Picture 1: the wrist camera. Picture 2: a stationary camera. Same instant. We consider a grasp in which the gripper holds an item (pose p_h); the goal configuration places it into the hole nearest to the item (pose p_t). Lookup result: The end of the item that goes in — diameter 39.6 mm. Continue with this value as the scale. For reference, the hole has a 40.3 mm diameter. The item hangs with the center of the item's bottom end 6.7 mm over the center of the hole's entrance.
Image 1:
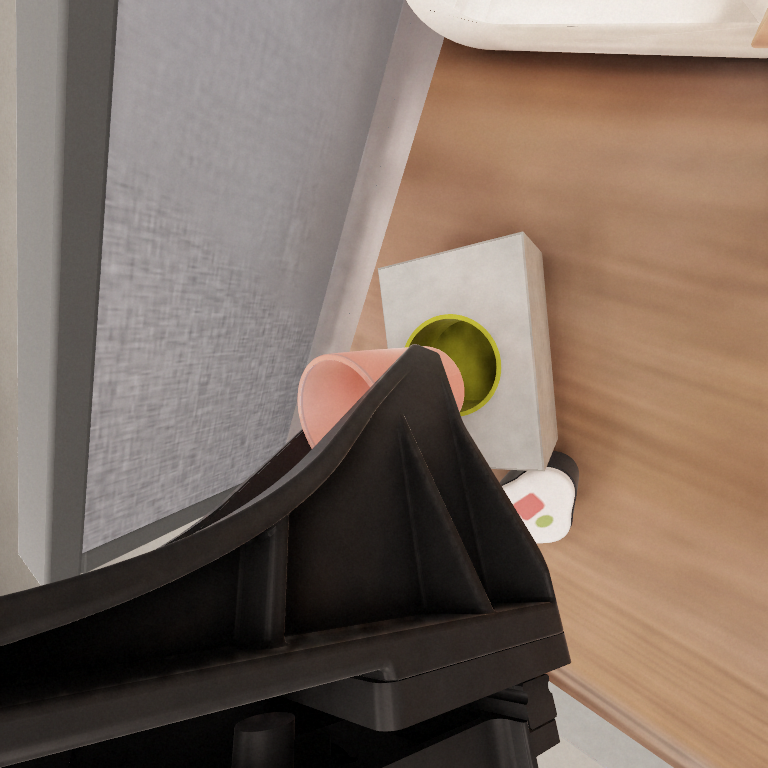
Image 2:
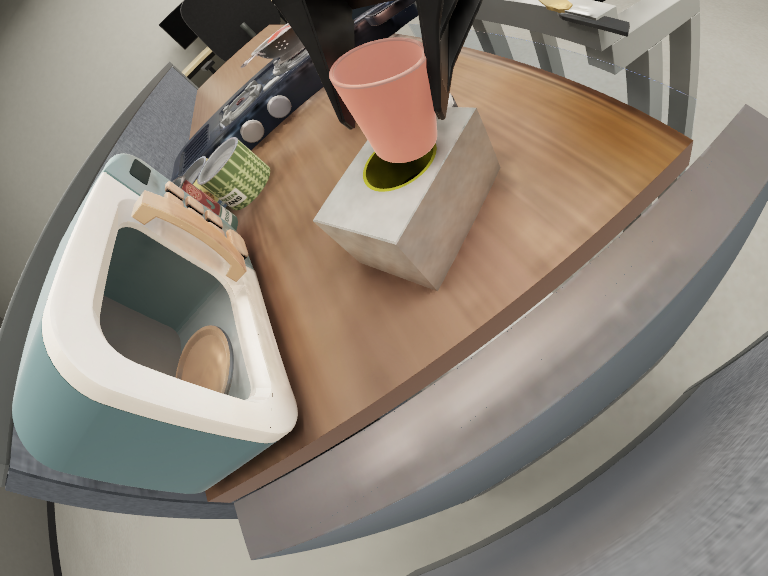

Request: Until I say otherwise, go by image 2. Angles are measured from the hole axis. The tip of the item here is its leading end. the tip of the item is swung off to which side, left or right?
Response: left
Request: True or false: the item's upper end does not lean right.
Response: false
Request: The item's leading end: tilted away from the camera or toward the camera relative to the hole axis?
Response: away
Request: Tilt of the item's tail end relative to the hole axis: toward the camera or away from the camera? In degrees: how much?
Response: 7.4° toward
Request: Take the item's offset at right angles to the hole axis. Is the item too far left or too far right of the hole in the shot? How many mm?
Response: Right, 8 mm
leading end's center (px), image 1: (431, 385)
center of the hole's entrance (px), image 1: (448, 367)
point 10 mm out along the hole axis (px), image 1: (439, 369)
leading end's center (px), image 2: (406, 142)
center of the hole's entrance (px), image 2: (398, 159)
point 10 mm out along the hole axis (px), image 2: (389, 146)
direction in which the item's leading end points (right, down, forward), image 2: [0.27, 0.41, 0.87]
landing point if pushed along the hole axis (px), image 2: (411, 151)
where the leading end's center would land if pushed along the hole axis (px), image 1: (437, 383)
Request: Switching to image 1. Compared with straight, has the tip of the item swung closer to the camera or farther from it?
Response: closer
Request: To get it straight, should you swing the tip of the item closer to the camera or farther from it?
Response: farther
